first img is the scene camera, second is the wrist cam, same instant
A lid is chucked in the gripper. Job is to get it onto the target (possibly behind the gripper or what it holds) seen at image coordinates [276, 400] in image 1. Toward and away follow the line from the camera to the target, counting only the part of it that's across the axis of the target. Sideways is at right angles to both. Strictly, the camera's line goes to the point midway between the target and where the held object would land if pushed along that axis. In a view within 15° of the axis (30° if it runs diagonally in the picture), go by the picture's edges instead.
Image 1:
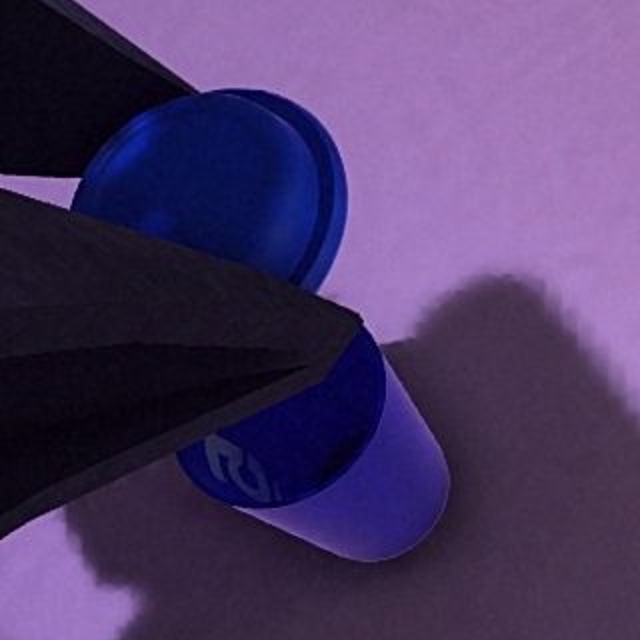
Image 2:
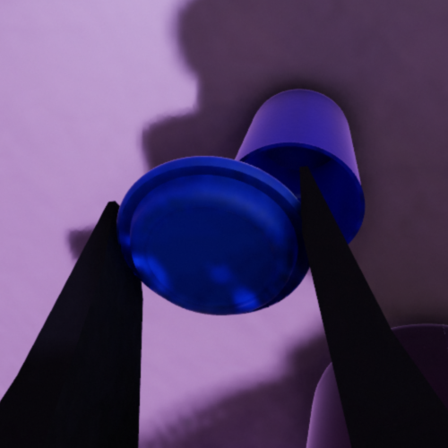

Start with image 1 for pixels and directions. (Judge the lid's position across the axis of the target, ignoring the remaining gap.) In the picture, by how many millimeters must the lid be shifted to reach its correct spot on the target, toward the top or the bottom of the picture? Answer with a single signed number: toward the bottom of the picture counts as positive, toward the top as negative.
+9.2 mm
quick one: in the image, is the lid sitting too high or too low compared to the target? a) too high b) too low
a
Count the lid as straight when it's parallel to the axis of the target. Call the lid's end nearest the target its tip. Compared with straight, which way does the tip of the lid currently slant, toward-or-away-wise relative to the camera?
Toward the camera
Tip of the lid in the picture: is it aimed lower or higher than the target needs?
higher
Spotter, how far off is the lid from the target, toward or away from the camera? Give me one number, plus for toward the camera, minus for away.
-10.9 mm
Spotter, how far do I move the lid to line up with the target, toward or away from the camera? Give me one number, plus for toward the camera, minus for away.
+10.9 mm
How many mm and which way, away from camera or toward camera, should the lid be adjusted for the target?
10.9 mm toward the camera.
